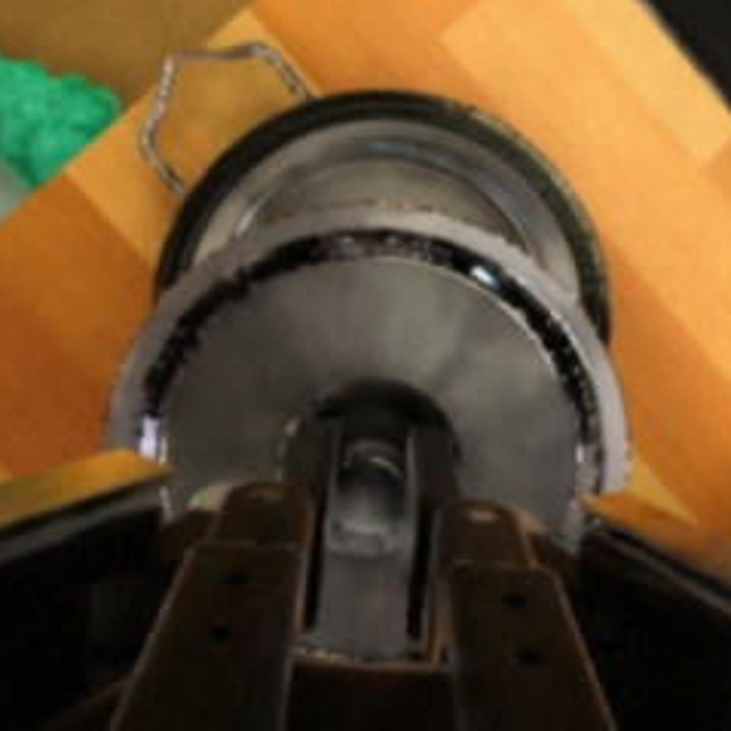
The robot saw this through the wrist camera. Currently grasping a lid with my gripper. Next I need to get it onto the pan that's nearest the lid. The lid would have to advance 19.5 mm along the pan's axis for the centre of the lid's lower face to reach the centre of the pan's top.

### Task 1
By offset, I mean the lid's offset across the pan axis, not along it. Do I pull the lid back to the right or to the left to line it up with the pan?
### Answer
right
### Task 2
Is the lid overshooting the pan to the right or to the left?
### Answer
left
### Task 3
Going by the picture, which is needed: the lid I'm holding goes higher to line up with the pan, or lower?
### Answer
higher
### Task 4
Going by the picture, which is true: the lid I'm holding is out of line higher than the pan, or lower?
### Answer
lower
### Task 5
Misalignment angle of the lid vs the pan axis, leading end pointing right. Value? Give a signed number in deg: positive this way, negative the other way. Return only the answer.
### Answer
+0.9
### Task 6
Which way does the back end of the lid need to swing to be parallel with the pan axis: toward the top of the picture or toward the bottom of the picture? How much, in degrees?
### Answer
5.2° up
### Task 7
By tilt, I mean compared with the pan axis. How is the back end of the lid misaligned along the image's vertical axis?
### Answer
Tilted down
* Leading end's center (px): (370, 460)
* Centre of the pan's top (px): (386, 321)
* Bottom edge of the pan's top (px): (386, 549)
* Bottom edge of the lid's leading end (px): (371, 668)
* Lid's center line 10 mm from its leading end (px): (370, 478)
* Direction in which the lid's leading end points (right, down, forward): [-0.06, -0.14, 0.99]
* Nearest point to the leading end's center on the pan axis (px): (388, 329)
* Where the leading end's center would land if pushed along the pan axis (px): (370, 437)
